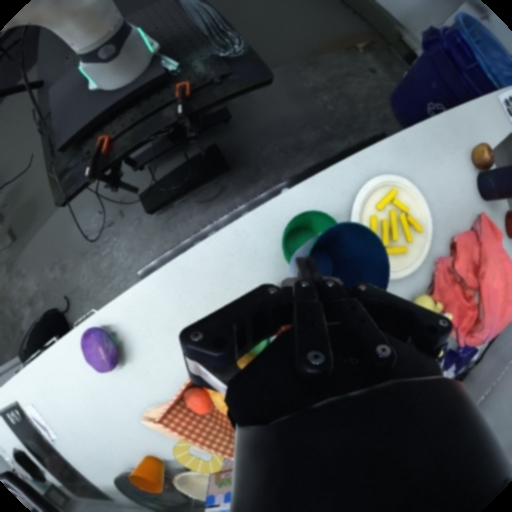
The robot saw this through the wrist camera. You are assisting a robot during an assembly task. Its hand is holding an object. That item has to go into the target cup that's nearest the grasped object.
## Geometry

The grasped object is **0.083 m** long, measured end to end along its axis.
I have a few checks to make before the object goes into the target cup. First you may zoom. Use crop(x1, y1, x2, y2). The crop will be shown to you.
crop(190, 130, 400, 340)
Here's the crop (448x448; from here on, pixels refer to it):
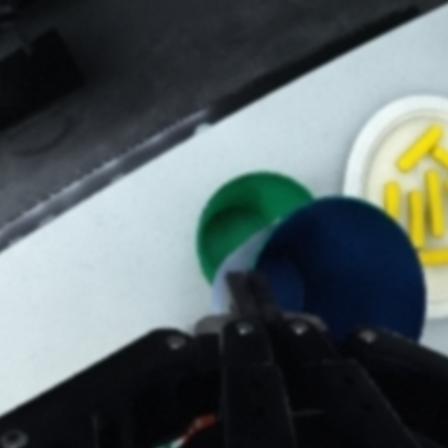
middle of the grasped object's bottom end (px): (259, 294)
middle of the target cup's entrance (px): (265, 242)
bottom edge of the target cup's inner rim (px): (251, 309)
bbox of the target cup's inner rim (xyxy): [198, 173, 328, 310]
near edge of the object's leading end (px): (212, 284)
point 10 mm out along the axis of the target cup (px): (271, 242)
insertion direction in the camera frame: [-0.03, -0.06, 1.00]

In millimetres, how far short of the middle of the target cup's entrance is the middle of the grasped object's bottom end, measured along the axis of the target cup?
Hard to tell at this size: probably 13 to 42 mm. A closer look would settle it.
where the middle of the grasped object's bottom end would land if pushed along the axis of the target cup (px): (248, 290)

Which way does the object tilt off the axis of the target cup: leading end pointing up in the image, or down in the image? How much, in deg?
5° down

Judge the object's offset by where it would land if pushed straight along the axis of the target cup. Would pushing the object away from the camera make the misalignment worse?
No

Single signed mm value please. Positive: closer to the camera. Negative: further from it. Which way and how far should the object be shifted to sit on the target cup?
-3.8

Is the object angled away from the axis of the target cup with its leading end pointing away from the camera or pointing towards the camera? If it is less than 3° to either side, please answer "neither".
towards

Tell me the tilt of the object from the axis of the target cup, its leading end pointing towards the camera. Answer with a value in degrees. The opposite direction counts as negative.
6
